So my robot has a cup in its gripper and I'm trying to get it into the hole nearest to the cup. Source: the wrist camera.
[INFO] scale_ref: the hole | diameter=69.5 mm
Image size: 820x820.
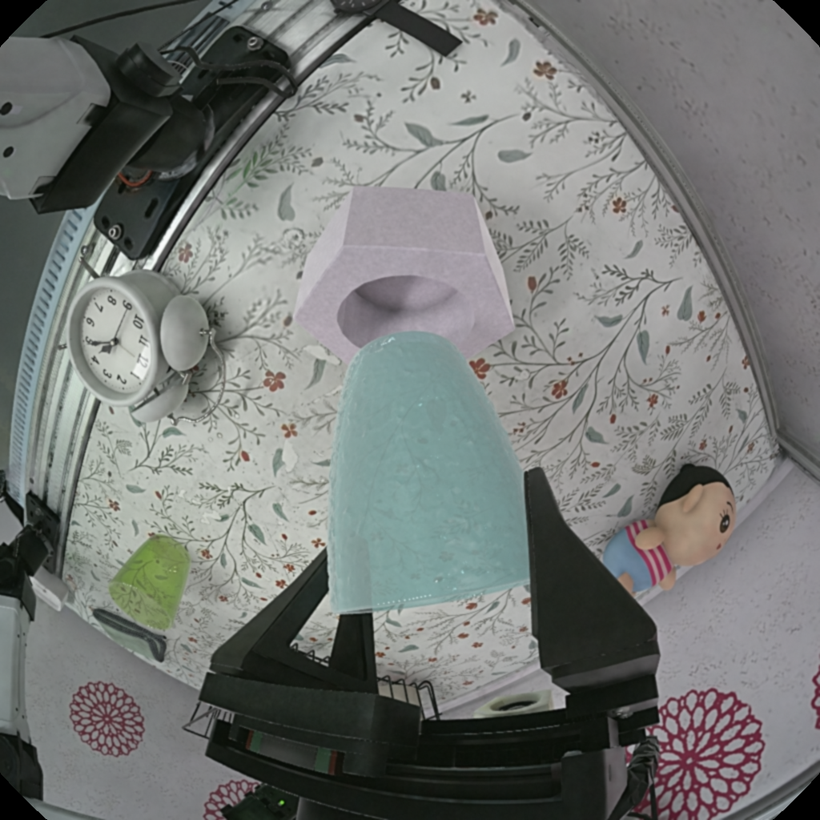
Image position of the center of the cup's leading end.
(404, 369)
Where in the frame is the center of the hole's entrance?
(405, 322)
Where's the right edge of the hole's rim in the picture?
(473, 324)
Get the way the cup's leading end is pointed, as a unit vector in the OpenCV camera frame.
[-0.14, -0.85, 0.51]
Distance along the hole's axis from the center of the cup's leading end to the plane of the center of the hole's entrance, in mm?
31.2 mm
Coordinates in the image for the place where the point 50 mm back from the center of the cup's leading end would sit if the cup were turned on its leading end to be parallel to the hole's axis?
(404, 478)
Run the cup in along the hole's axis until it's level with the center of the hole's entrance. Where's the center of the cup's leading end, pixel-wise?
(405, 314)
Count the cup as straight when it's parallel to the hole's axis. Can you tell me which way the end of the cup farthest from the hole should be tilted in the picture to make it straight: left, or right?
Left
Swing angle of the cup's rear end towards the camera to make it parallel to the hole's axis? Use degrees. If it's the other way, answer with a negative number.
-7
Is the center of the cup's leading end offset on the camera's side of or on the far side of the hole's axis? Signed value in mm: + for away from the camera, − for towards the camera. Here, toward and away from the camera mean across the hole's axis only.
-6.4
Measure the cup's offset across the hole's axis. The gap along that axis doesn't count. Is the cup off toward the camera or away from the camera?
toward the camera
